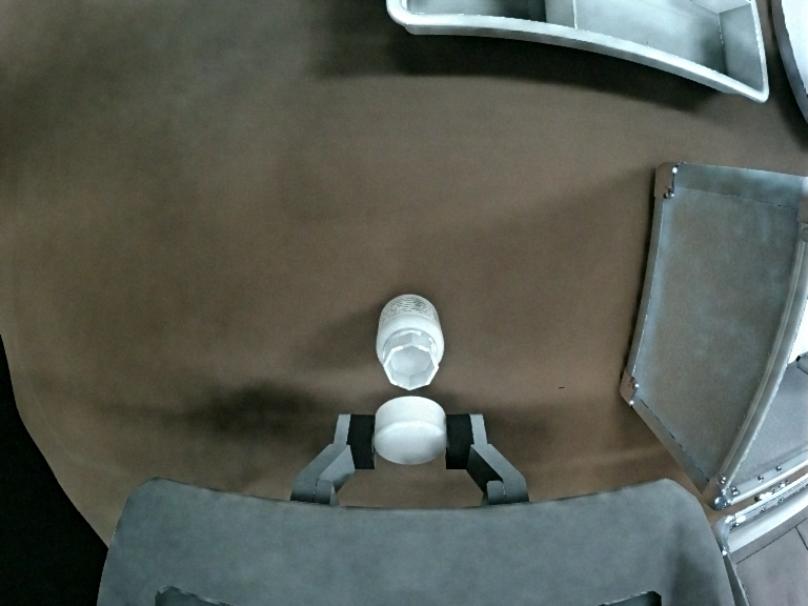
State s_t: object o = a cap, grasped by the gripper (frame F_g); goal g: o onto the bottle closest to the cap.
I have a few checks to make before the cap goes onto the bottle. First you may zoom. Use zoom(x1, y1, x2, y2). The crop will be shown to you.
zoom(330, 330, 490, 490)
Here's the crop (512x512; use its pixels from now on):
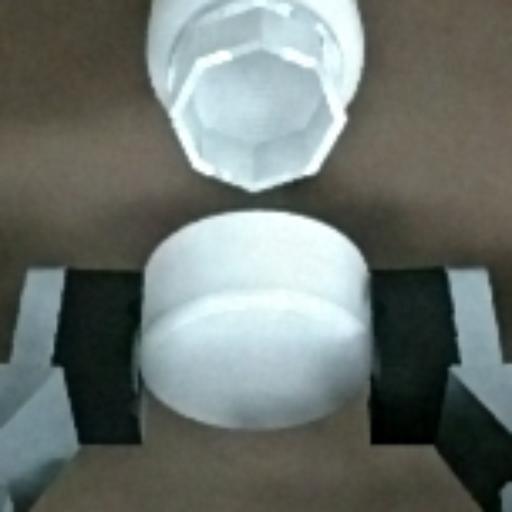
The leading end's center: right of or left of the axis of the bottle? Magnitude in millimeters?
Left, 1.0 mm
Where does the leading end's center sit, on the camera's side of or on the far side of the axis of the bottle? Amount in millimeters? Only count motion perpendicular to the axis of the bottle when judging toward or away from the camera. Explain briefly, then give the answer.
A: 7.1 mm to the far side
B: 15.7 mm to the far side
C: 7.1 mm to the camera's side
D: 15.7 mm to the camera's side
Leading end at (256, 284), bottle at (258, 117)
Gap along the axis ≈ 17.1 mm
Pushed straight on, it lands at (254, 211)
Its miss has a component of 93.8 px away from the camera
Scale that way ≈ 5.97 px/mm
Offset = 93.8 / 5.97 = 15.7 mm
So: B
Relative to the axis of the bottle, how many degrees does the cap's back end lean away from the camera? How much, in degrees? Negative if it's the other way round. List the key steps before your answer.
If it were straight, the cap would be seen about 38° from end-on
It's seen about 51° from end-on
Its back end leans 51 - 38 = 13° away from the camera, so its leading end points towards the camera
So: 13
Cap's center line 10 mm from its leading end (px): (257, 344)
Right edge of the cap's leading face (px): (368, 280)
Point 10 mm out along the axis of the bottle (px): (259, 155)
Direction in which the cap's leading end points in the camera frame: [0.00, -0.54, 0.84]
